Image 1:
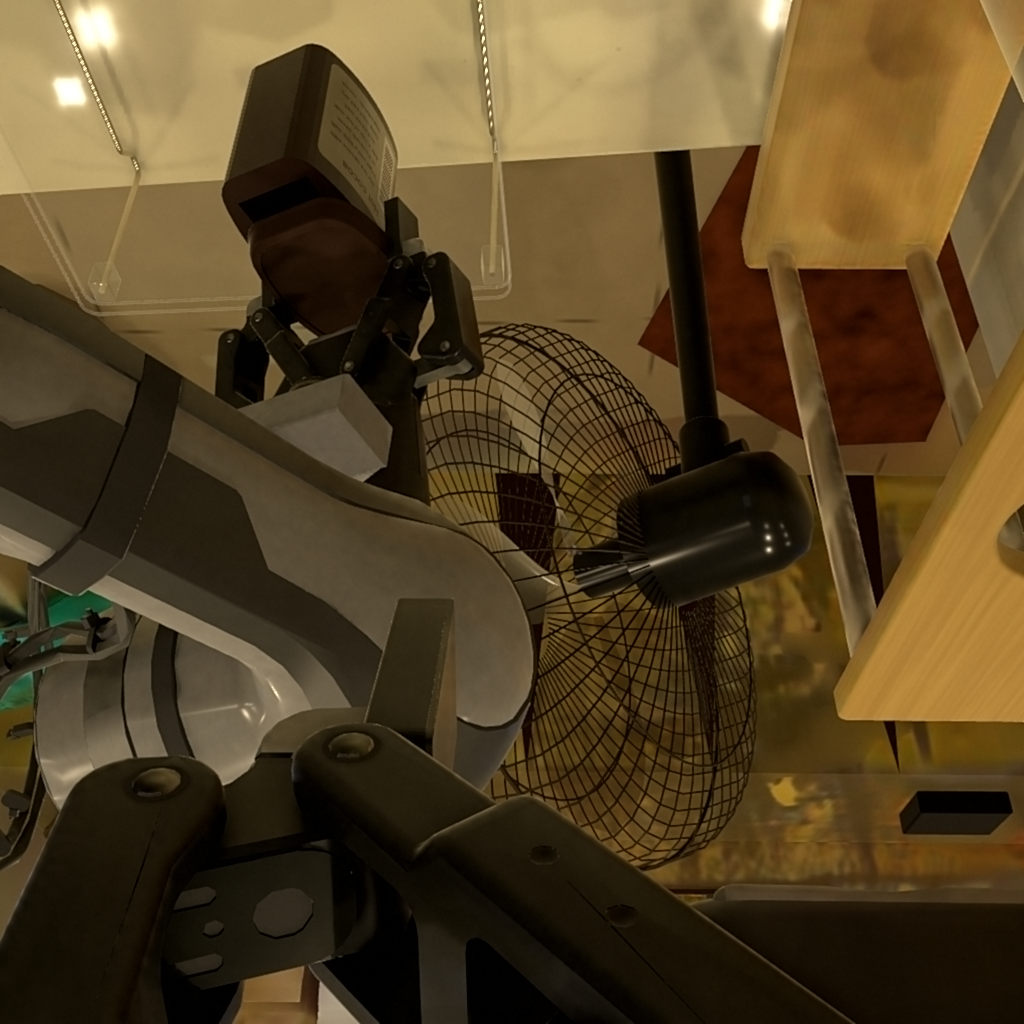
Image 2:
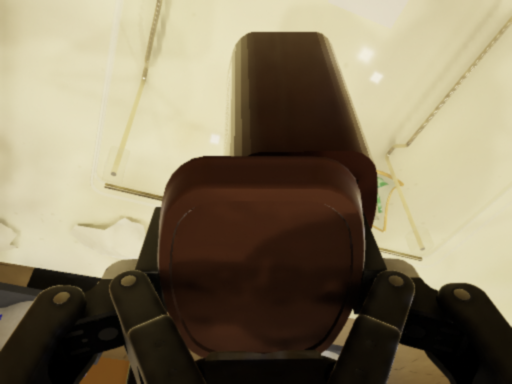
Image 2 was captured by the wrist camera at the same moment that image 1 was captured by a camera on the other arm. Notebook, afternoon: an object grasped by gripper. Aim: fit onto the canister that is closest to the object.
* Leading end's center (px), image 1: [340, 271]
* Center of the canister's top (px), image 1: [306, 234]
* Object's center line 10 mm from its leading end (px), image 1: [340, 285]
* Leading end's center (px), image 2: [259, 265]
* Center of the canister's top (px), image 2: [295, 233]
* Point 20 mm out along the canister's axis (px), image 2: [300, 273]
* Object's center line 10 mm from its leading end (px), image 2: [260, 287]
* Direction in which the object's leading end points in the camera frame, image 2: [-0.01, -0.64, 0.77]
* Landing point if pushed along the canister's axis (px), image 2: [257, 216]
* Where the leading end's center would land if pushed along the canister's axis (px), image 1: [345, 239]

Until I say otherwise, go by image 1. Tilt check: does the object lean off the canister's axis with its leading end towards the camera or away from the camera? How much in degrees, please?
Towards, 4°

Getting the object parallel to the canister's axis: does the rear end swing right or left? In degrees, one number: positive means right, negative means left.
-5

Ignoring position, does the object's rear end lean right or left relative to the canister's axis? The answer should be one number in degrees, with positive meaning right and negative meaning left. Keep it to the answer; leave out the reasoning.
+5

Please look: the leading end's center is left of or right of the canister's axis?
Right

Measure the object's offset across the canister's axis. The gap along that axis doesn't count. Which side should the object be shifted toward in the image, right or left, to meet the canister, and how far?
Left, 20.2 mm
